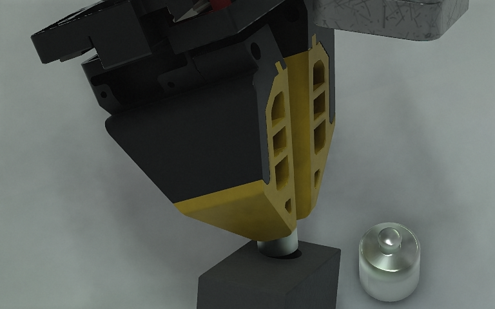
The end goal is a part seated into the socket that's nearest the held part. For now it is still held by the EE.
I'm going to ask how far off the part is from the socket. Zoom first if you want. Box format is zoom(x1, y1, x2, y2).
zoom(230, 200, 330, 300)
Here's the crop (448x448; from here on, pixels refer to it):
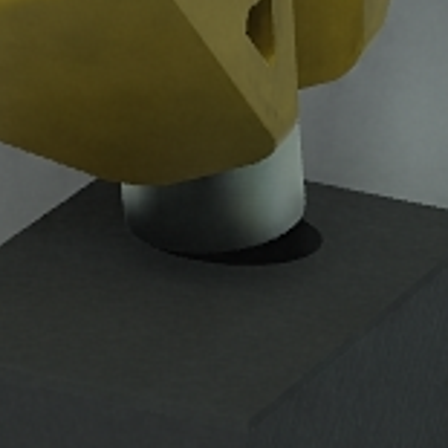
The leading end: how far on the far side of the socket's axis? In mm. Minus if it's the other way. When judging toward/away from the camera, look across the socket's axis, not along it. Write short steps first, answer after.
Leading end at (215, 218), socket at (228, 233)
Gap along the axis ≈ 2.0 mm
Pushed straight in, it lands at (213, 242)
Its miss has a component of 10.9 px nearer to the camera
Scale that way ≈ 4.14 px/mm
Offset = 10.9 / 4.14 = 2.6 mm
So: -2.6
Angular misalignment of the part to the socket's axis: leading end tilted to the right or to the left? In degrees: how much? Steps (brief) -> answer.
Leading end at (215, 218)
10 mm back along its center line: (205, 103)
If it were straight, that would be at (225, 99)
The difference has a component of 19.7 px to the left
At about 12.67 px/mm, that's 19.7 / 12.67 = 1.6 mm
Its tail end leans asin(1.6 / 10) = 9° that way, so its leading end points to the right
So: Right, 9 degrees
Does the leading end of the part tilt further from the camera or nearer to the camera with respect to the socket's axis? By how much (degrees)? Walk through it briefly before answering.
If it were straight, the part would be seen about 71° from end-on
It's seen about 66° from end-on
Its tail end leans 71 - 66 = 5° nearer to the camera, so its leading end points further from the camera
So: Further, 5 degrees
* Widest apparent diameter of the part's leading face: 180 px
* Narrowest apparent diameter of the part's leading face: 73 px
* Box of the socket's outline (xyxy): [134, 201, 322, 265]
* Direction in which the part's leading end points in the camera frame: [0.09, 0.94, 0.34]
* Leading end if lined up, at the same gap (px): (230, 209)
